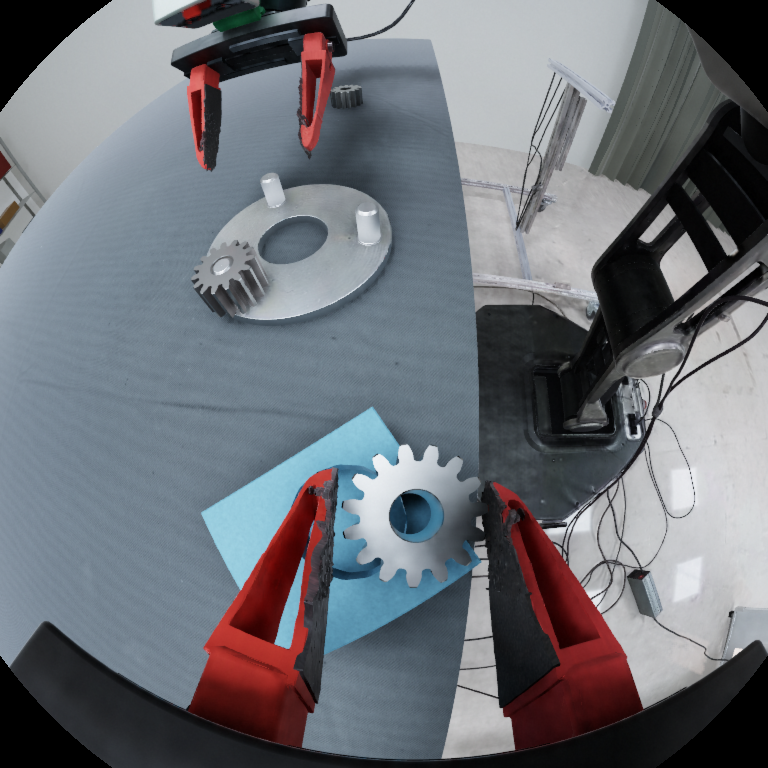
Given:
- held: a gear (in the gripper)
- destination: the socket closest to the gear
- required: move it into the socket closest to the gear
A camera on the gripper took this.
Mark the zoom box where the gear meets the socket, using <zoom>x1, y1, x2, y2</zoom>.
<zoom>170, 280, 610, 720</zoom>
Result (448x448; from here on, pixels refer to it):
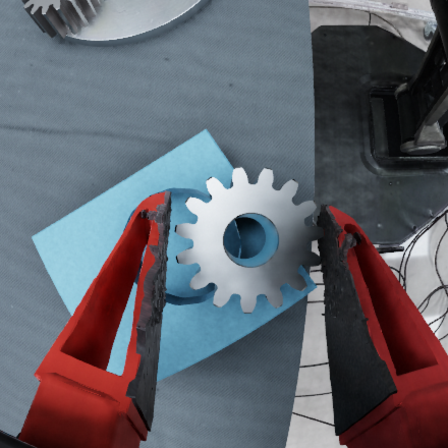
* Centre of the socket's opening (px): [180, 246]
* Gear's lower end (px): [244, 238]
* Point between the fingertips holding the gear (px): [250, 209]
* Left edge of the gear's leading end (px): [183, 237]
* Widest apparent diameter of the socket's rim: 120 px
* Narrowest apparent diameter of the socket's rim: 116 px
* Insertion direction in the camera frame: [0.03, 0.37, 0.93]
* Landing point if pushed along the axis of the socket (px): [244, 237]
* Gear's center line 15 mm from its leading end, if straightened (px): [246, 238]
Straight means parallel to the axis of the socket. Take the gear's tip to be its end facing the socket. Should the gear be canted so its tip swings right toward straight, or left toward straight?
Right
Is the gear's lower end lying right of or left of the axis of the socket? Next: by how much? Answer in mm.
23.0 mm right
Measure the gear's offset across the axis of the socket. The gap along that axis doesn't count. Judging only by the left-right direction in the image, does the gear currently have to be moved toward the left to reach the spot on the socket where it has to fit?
Yes
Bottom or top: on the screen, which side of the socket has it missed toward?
top
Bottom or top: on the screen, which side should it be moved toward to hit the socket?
bottom
